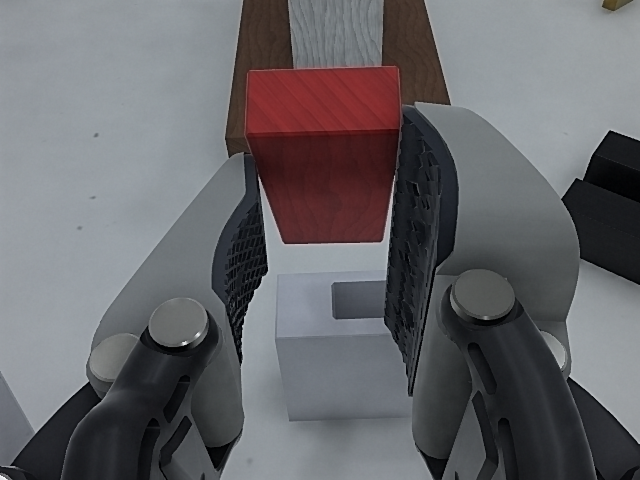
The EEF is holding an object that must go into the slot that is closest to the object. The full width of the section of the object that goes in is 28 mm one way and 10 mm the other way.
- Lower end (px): (332, 235)
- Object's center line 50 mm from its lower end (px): (326, 148)
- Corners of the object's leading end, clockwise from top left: (283, 227), (382, 225), (383, 243), (282, 245)
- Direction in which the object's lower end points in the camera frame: [0.05, 0.35, 0.93]
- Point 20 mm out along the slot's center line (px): (385, 257)
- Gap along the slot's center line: 28.9 mm
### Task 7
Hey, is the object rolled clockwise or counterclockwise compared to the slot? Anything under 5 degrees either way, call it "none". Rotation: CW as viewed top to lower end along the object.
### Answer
none
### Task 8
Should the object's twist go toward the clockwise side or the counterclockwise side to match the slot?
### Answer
counterclockwise
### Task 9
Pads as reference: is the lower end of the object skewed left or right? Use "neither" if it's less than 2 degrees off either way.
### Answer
neither
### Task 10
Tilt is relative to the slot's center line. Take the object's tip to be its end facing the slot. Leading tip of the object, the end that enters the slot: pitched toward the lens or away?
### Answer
Away
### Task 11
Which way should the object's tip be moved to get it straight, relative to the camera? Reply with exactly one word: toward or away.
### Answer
toward
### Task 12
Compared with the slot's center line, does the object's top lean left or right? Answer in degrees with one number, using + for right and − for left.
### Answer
1
